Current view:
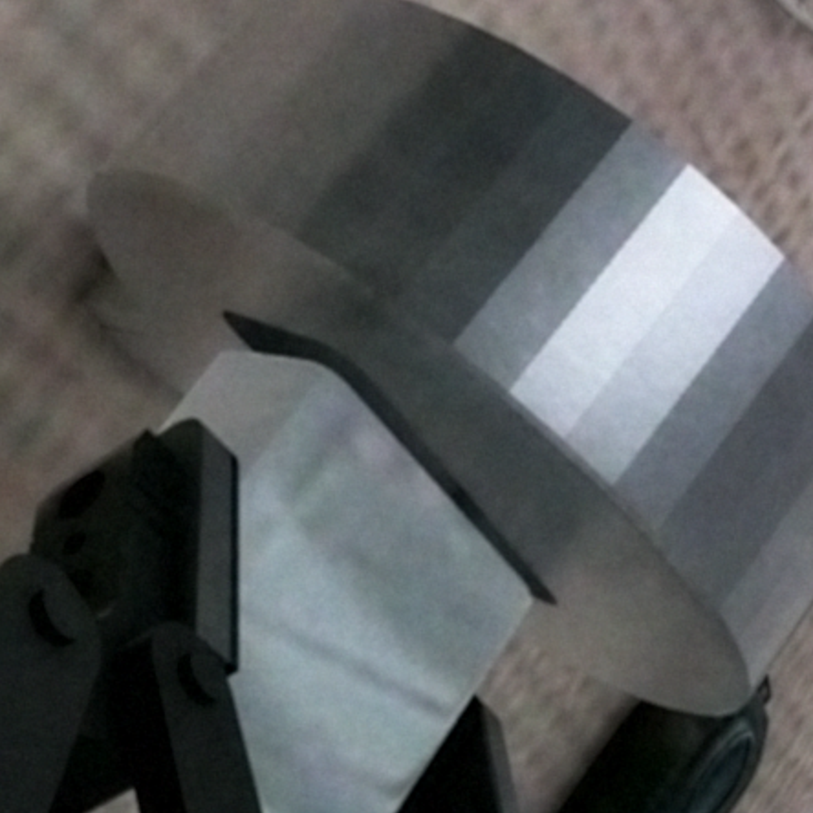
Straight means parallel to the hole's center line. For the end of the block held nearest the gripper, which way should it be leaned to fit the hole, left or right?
left
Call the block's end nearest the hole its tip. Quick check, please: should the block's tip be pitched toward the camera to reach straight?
Yes
